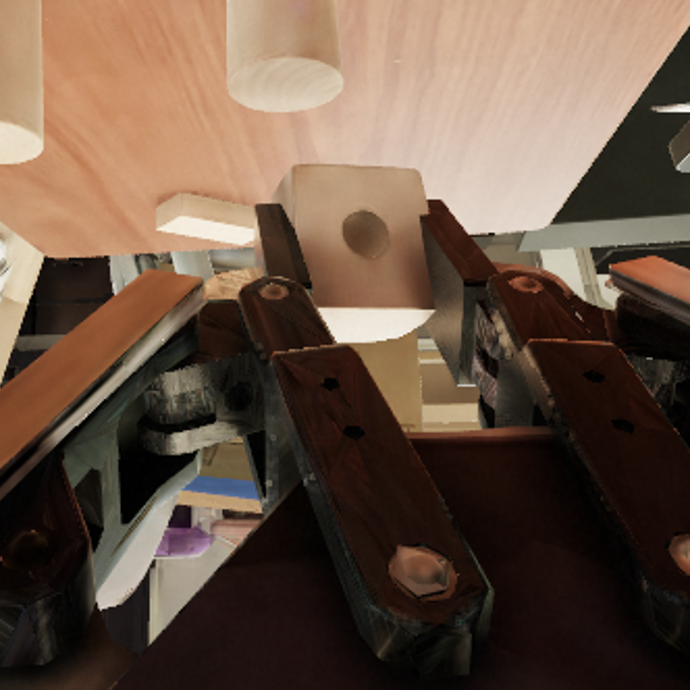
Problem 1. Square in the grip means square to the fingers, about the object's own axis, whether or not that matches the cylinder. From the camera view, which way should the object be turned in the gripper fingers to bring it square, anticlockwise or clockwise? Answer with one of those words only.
anticlockwise

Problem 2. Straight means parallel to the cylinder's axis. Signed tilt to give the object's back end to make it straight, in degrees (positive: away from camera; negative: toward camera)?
+2°

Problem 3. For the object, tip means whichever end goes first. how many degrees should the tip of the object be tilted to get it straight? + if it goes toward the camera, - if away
+2°

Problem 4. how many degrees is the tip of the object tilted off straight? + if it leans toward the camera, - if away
-2°

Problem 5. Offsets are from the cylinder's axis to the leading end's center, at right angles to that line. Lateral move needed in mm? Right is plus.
-9.9 mm

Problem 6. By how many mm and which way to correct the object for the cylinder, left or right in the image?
9.9 mm left

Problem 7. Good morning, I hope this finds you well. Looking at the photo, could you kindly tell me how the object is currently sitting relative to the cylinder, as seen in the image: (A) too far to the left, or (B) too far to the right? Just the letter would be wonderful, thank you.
B
